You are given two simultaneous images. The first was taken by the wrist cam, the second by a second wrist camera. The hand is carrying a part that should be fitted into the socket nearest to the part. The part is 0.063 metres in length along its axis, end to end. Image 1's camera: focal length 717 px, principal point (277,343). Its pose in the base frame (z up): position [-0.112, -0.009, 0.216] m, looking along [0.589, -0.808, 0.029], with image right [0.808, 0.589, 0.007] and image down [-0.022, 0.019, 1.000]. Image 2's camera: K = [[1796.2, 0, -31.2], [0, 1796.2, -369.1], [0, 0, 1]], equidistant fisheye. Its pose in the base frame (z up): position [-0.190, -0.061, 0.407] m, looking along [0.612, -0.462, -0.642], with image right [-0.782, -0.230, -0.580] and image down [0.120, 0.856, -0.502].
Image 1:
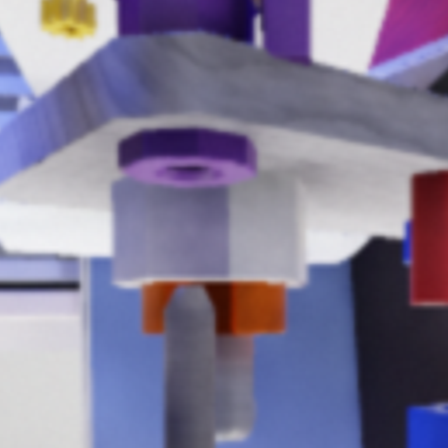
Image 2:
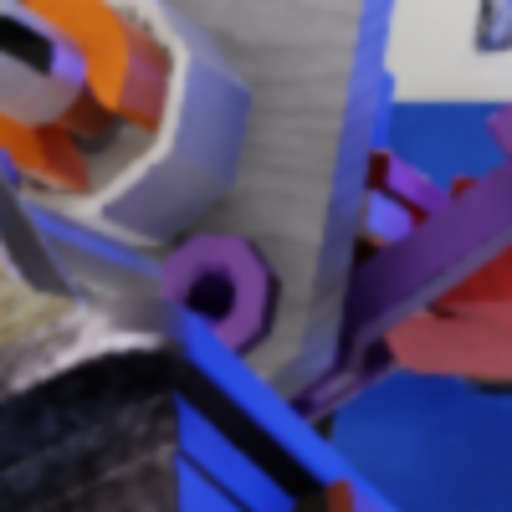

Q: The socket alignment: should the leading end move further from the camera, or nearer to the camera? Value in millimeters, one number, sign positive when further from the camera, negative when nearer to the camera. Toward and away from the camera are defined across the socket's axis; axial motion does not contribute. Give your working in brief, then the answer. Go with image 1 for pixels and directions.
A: Image 1: leading end at (189,286), socket at (189,174)
Image 2: leading end at (152,283), socket at (206,296)
Let g be the gap along the axis, d the offset away from image 1's camera, and s the offset to the right in image 1
s ≈ -0.1 mm
In image 1 it looks 15.1 mm out along the axis: 0.98 g + 0.2 d = 15.1
In image 2 it looks 1.4 mm across the axis (down is positive): -0.7 d + 0.71 s = 1.4
Solving: g = 15.8 mm, d = -2.1 mm
=> 2.1
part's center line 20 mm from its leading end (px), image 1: (189,431)
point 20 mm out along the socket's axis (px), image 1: (190,316)
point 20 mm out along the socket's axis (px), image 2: (131,262)
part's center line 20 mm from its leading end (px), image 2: (71,249)
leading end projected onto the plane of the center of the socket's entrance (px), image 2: (210,309)
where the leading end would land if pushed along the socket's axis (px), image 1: (188,170)
